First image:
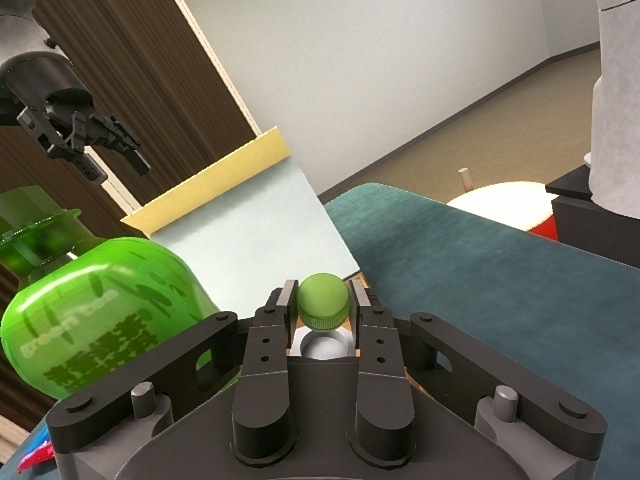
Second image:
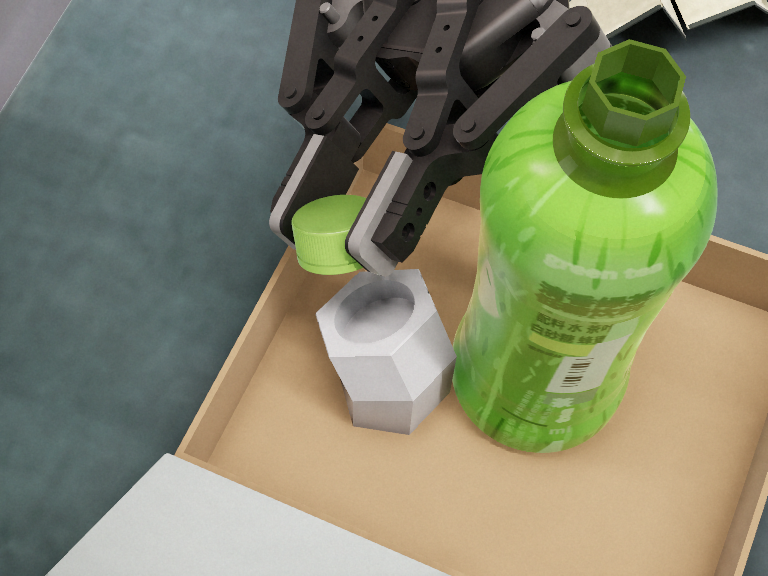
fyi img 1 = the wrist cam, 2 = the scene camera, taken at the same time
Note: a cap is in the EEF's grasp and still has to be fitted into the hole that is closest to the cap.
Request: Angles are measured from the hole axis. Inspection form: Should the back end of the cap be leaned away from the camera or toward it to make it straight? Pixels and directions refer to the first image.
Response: The back end should be leaned 17.2° away from the camera.
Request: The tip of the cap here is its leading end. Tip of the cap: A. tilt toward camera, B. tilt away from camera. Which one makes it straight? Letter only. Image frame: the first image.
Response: A
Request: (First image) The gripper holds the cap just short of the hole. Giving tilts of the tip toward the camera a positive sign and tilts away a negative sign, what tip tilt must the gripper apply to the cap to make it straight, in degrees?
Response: +17.2°
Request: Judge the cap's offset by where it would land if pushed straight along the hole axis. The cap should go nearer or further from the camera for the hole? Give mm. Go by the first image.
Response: Nearer, 2 mm.
